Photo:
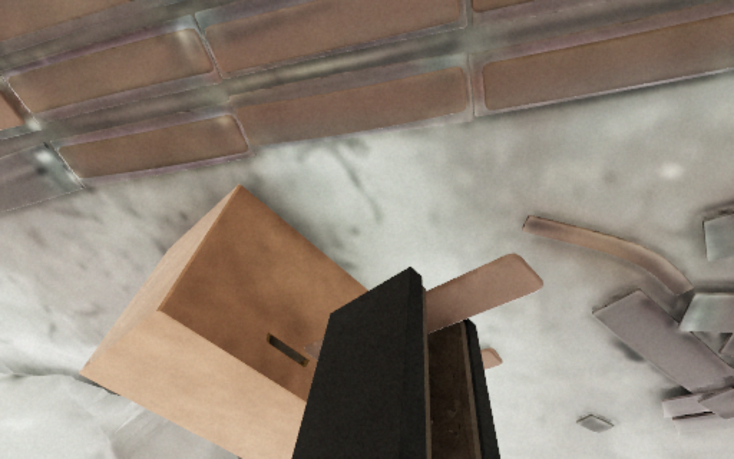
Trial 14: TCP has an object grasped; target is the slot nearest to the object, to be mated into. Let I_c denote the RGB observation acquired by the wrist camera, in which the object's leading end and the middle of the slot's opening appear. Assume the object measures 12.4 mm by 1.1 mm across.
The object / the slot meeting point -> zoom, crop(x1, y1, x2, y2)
crop(230, 300, 380, 450)
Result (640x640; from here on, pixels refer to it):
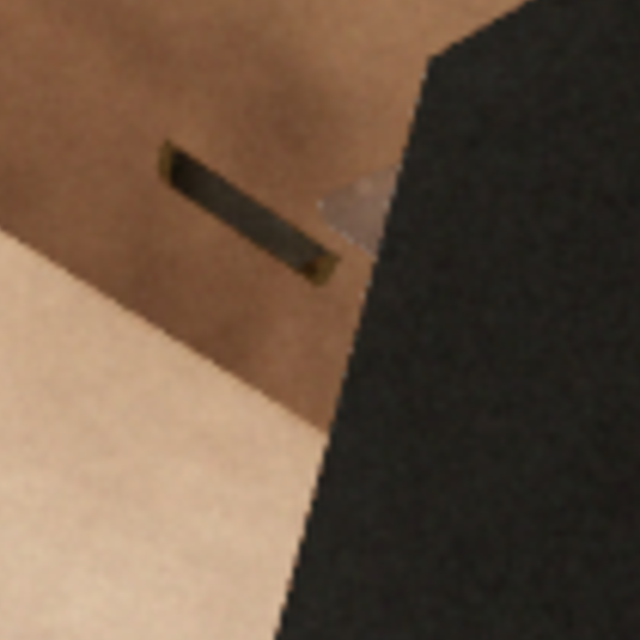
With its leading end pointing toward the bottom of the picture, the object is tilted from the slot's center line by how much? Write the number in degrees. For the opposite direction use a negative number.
-2
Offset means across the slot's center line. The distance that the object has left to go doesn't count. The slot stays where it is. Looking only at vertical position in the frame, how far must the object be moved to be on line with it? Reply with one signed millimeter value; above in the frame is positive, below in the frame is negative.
+6.1 mm
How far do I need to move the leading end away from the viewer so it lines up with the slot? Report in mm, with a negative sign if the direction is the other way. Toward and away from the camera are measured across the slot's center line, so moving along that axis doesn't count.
-2.8
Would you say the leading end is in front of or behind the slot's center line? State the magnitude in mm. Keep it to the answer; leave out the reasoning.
Behind, 2.8 mm
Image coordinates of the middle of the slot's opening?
(247, 217)
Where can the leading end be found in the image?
(374, 256)
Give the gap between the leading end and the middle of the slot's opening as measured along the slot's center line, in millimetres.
6.4 mm
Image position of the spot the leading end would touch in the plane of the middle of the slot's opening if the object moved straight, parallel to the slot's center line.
(312, 286)
